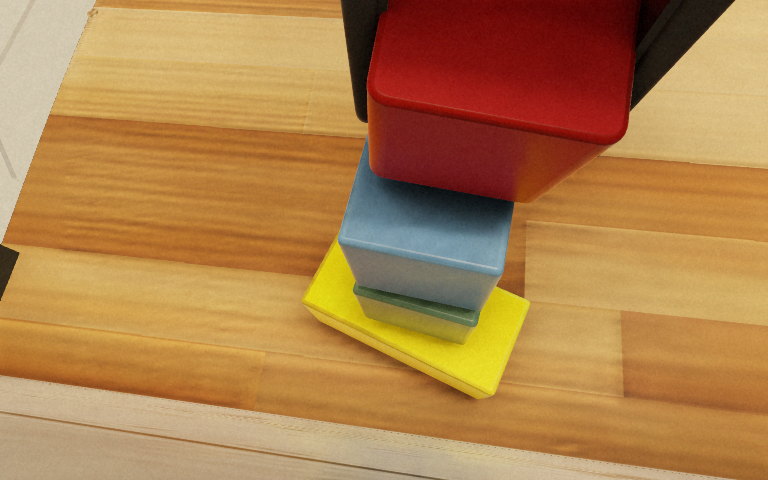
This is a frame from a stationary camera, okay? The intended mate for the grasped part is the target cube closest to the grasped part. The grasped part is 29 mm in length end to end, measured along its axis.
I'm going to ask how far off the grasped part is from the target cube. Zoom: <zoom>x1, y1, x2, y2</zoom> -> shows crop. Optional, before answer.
<zoom>220, 0, 670, 450</zoom>
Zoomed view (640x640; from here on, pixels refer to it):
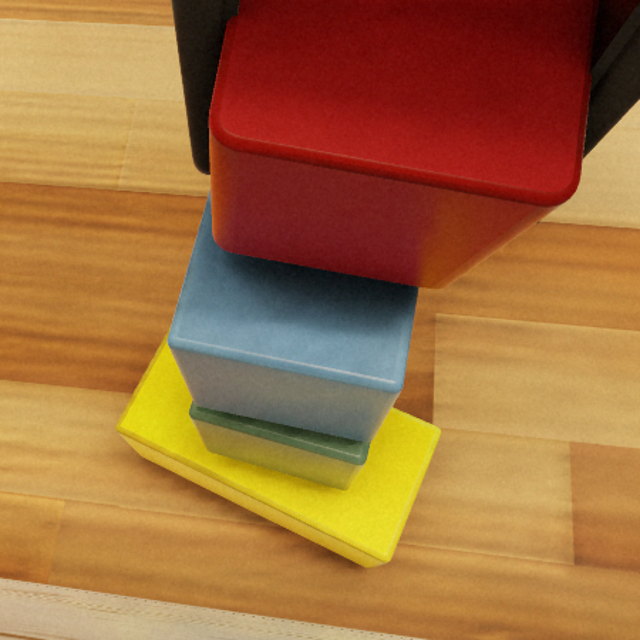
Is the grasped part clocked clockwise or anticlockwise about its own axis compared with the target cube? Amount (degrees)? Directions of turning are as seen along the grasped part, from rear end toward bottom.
anticlockwise, 2.4°
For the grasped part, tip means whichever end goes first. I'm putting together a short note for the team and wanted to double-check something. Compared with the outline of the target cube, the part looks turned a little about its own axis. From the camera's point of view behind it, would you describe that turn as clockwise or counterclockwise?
Counterclockwise
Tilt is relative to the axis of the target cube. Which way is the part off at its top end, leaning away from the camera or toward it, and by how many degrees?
Toward the camera, 10.8°
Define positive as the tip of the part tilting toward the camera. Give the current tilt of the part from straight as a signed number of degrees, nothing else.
-10.8
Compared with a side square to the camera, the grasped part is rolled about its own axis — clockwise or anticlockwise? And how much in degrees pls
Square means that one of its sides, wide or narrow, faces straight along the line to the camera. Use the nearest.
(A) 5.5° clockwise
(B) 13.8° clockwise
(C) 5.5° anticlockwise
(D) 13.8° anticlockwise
D
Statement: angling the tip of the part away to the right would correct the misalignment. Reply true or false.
true
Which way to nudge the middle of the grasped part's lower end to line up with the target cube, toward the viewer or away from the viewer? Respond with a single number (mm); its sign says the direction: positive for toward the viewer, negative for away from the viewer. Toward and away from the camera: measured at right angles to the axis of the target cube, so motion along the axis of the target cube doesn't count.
11
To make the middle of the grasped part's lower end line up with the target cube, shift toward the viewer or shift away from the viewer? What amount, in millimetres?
toward, 11 mm
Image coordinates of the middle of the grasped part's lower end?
[348, 157]
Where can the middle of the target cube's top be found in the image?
[304, 259]
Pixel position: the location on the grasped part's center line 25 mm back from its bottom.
[403, 36]
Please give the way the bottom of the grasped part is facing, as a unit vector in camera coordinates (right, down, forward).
[-0.02, 0.15, 0.99]
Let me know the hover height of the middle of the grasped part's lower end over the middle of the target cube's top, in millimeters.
6 mm
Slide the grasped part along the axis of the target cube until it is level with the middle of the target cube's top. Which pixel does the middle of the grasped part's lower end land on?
[344, 185]
